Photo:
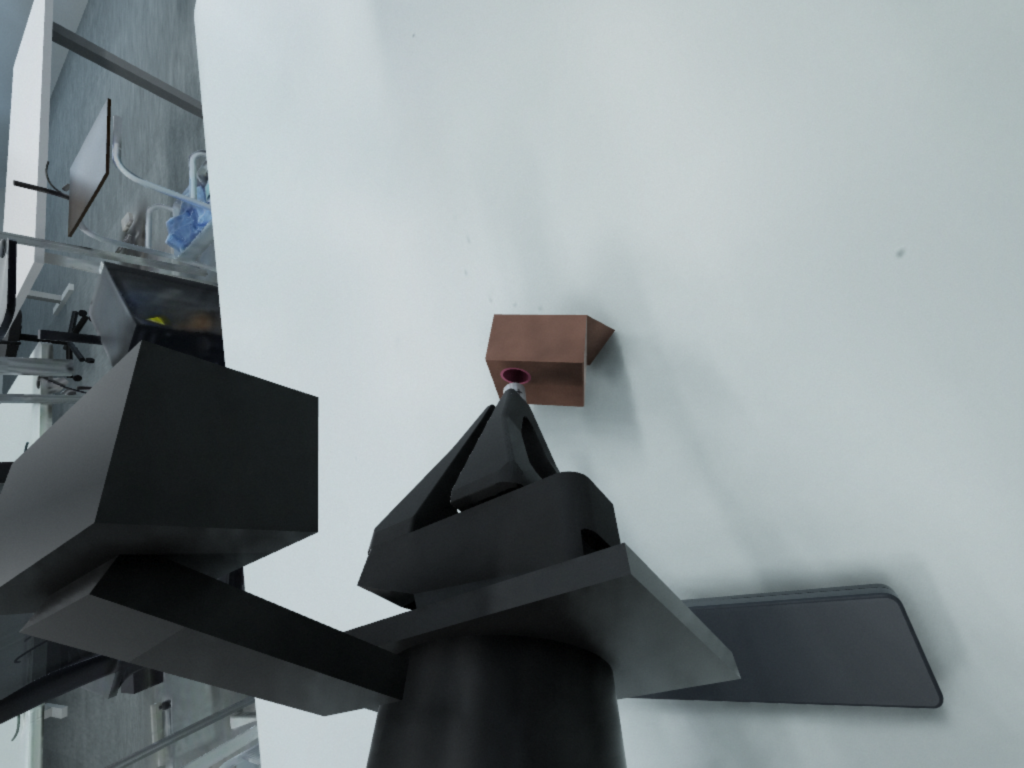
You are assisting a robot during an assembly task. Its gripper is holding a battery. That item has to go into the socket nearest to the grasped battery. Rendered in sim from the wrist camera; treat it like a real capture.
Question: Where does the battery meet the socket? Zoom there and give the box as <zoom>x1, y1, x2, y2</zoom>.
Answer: <zoom>460, 340, 560, 440</zoom>
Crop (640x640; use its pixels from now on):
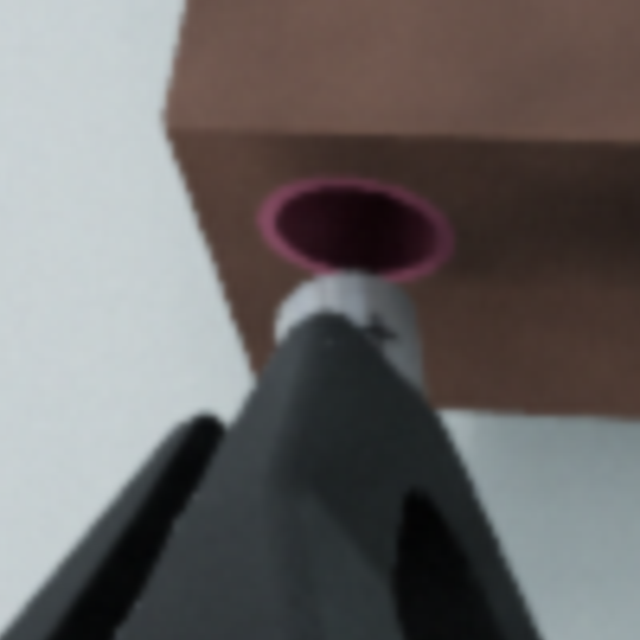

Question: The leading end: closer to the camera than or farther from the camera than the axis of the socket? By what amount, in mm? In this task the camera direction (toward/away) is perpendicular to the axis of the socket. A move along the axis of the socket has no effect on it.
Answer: 0 mm

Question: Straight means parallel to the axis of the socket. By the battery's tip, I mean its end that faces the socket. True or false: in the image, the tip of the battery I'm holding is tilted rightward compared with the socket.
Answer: False

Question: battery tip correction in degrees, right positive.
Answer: 10

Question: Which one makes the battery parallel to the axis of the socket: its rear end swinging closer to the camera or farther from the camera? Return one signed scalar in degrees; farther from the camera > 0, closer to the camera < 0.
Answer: 14

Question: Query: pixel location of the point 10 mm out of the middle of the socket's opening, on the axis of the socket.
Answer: (338, 346)

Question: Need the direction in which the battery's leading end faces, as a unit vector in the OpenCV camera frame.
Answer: [-0.07, -0.73, 0.68]

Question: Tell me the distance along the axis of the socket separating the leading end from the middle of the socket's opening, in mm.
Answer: 7

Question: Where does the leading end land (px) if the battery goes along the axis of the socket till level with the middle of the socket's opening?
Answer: (357, 230)
